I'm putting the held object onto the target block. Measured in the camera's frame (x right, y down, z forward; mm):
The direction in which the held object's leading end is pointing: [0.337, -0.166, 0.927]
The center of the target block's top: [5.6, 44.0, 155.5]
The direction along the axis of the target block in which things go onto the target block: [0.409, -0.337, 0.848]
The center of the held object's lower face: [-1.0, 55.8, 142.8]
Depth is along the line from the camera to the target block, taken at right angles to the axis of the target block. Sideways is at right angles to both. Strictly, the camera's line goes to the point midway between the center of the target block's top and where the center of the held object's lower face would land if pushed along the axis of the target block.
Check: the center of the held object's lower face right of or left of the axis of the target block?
right

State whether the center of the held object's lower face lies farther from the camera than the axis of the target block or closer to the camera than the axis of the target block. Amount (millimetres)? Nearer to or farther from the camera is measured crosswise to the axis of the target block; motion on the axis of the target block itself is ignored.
farther, 6 mm

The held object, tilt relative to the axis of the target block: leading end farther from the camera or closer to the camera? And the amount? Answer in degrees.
farther, 11.6 degrees
